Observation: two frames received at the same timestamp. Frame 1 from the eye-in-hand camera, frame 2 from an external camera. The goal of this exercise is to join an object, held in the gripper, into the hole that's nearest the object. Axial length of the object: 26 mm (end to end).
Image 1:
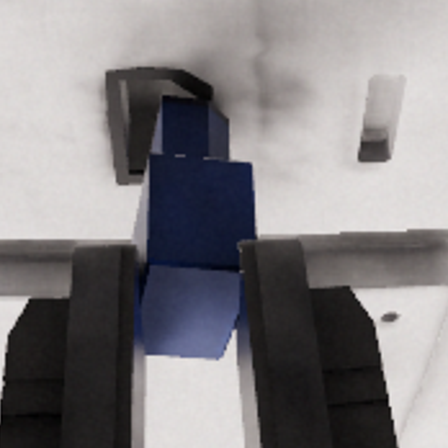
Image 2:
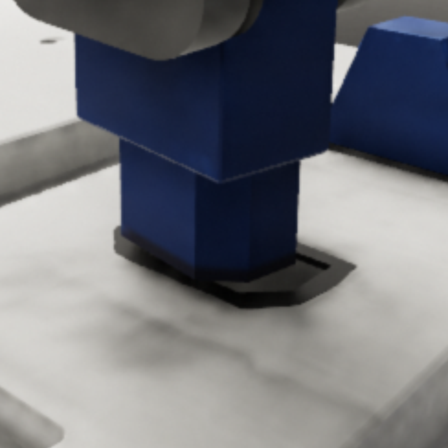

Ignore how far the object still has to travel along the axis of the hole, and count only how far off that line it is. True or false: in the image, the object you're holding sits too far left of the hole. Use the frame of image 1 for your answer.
False
